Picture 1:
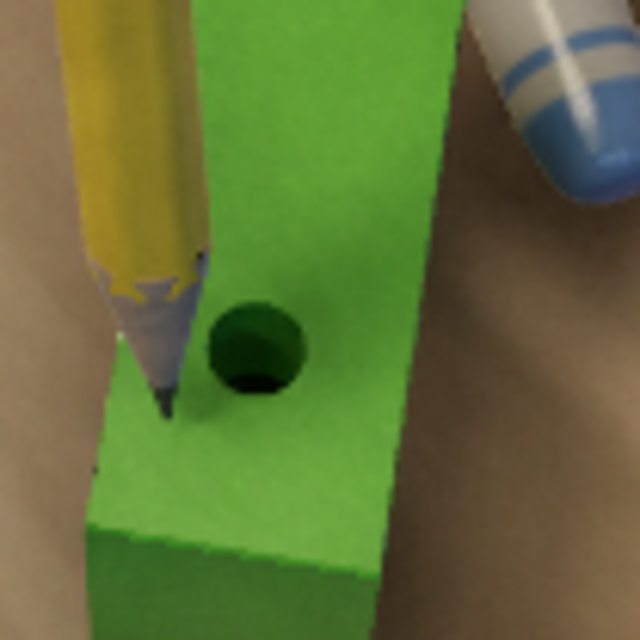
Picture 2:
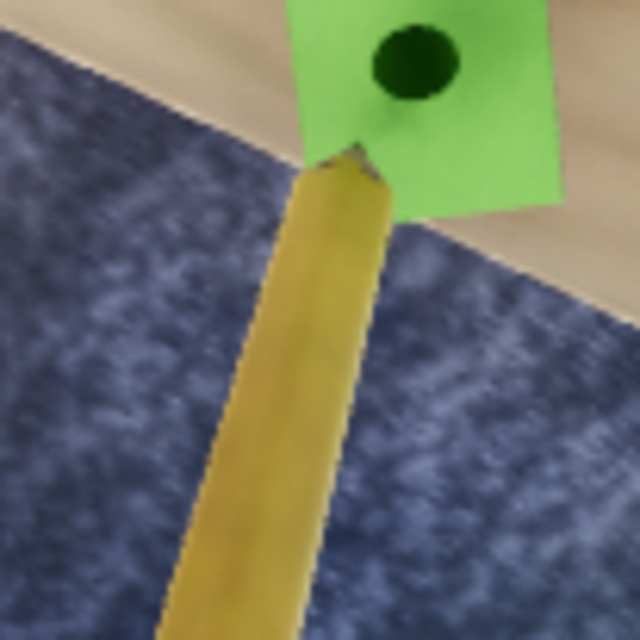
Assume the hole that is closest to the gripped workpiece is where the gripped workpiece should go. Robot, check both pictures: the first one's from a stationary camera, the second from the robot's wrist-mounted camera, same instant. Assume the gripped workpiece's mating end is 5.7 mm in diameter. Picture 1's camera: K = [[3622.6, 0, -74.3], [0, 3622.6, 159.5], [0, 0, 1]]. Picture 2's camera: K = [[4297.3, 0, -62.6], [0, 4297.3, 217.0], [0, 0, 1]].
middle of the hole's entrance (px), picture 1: (256, 349)
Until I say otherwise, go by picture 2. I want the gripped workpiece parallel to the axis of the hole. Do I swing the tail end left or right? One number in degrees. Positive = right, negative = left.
+6
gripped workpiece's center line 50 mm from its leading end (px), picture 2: (299, 367)
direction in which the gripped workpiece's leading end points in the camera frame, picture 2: [0.16, -0.29, 0.94]
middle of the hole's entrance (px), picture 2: (415, 63)
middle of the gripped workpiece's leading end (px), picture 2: (358, 145)
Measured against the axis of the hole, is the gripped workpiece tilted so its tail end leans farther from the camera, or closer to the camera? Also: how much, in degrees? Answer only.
closer, 17°
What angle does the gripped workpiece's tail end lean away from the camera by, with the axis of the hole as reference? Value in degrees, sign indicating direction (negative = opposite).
-17
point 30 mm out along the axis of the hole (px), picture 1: (268, 149)
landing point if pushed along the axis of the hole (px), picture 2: (357, 139)
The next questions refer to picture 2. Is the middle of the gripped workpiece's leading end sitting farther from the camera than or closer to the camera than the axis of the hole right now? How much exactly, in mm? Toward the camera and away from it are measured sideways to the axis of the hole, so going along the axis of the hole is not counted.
farther, 5.6 mm
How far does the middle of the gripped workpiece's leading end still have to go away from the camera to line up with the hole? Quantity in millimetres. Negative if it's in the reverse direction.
-5.6
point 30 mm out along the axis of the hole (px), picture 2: (453, 293)
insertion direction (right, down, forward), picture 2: [0.01, -0.53, 0.85]
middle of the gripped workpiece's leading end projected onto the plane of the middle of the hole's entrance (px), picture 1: (167, 421)
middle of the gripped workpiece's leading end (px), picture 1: (167, 417)
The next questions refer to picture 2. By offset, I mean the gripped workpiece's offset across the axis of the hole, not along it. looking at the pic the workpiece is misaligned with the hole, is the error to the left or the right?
to the left
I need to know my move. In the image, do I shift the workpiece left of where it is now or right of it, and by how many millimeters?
Right of it, 4.9 mm
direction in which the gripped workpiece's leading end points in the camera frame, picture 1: [0.11, 0.66, 0.74]
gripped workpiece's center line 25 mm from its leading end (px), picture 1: (138, 148)
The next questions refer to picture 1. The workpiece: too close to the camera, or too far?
Too close
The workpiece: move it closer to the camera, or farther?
Farther
